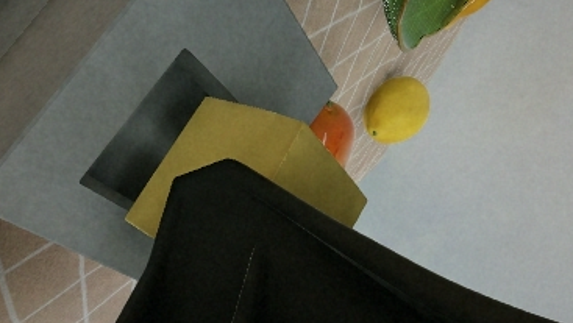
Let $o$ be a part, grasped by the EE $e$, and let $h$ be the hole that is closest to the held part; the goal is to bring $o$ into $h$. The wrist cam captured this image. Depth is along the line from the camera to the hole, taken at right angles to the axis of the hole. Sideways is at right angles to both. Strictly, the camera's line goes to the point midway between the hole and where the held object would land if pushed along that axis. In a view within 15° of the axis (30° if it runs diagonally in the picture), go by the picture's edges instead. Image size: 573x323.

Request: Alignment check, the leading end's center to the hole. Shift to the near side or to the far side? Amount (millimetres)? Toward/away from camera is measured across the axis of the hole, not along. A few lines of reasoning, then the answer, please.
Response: Leading end at [208, 188], hole at [186, 155]
Gap along the axis ≈ 5.2 mm
Pushed straight in, it lands at [197, 180]
Its miss has a component of 23.4 px to the far side
Scale that way ≈ 2.91 px/mm
Offset = 23.4 / 2.91 = 8.0 mm
Final answer: 8.0 mm to the near side
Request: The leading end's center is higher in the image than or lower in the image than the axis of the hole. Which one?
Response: Lower
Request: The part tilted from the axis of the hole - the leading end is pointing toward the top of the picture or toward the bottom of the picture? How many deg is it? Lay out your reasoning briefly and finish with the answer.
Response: Leading end at [208, 188]
10 mm back along its center line: [233, 199]
If it were straight, that would be at [230, 204]
The difference has a component of 5.6 px toward the top of the picture
At about 4.04 px/mm, that's 5.6 / 4.04 = 1.4 mm
Its tail end leans asin(1.4 / 10) = 8° that way, so its leading end points toward the bottom of the picture
Final answer: 8° down
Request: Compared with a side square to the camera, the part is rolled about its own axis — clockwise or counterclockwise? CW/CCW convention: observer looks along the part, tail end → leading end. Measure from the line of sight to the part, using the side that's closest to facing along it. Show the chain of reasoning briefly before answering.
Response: Across its leading end, its midline runs from [171, 246] to [243, 132]
Square to the camera, that would run from [179, 250] to [236, 126]
So it's rolled about 11° clockwise
Final answer: Clockwise
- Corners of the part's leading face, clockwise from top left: [205, 92], [274, 164], [210, 270], [122, 218]
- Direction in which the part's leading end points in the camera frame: [-0.69, -0.27, 0.67]
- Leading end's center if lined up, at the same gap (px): [197, 163]
